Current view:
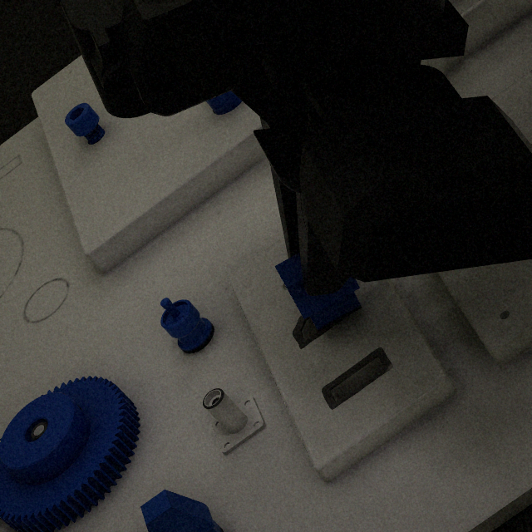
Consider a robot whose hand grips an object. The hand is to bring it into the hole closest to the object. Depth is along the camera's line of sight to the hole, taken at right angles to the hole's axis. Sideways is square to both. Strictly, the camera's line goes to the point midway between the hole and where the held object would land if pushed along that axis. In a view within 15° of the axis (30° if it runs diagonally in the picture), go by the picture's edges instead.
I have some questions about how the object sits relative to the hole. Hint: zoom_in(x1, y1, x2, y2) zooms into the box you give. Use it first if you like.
zoom_in(270, 240, 400, 370)
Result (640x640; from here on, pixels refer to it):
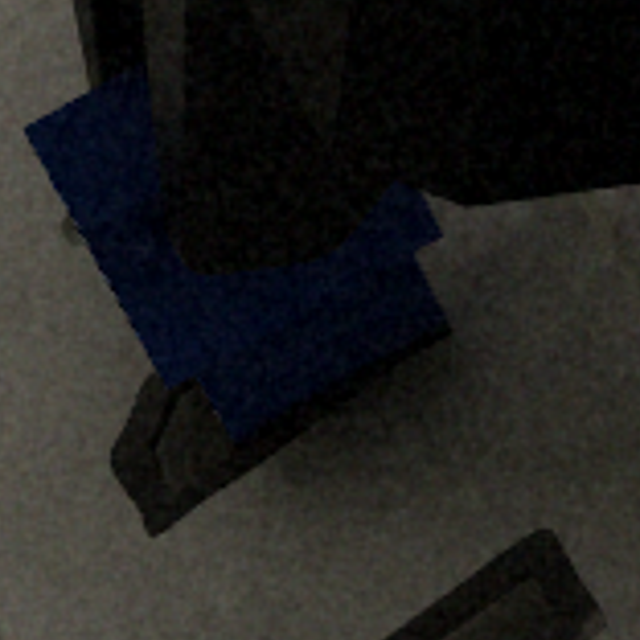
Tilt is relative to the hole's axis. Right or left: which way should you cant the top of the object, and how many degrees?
Left, 9 degrees
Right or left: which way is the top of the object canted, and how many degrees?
Right, 9 degrees
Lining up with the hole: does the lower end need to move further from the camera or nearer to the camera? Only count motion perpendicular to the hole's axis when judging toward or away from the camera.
further
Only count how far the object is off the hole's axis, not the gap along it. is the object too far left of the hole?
no
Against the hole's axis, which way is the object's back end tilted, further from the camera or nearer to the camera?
nearer
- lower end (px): (325, 357)
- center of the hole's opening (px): (260, 379)
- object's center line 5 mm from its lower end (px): (300, 310)
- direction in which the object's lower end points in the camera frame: [0.36, 0.65, 0.66]
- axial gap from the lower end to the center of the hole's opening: 3.1 mm
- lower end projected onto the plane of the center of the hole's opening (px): (348, 385)
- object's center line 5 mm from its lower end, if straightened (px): (287, 312)
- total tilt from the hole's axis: 12°
